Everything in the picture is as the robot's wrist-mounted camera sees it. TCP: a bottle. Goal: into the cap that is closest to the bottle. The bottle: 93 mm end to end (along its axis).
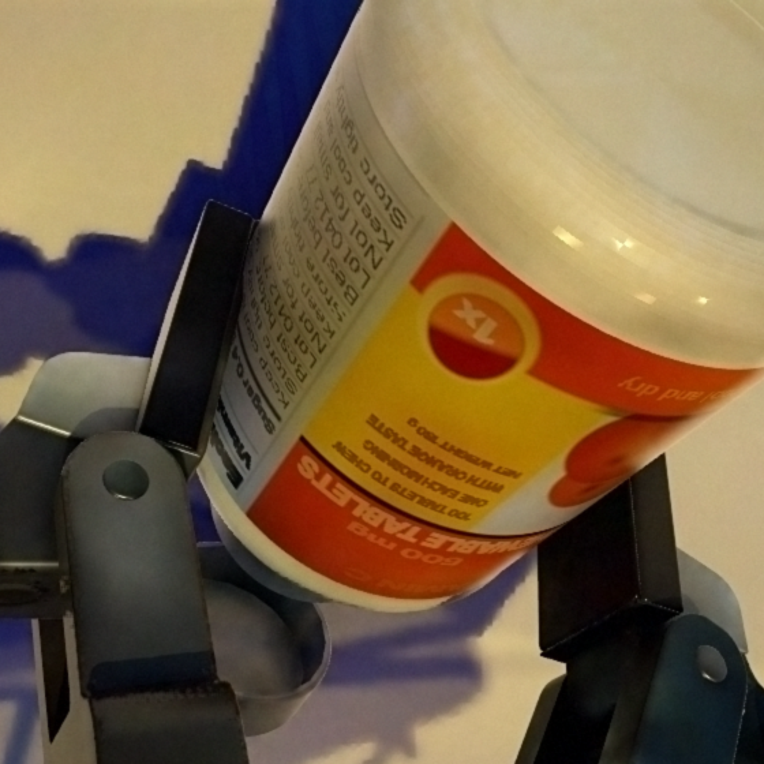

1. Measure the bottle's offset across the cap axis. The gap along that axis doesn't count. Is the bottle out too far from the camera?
No

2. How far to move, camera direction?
4 mm away from the camera.

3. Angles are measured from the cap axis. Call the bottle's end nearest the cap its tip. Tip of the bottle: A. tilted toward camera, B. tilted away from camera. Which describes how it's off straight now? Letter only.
B

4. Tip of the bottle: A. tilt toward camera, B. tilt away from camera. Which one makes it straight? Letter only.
A
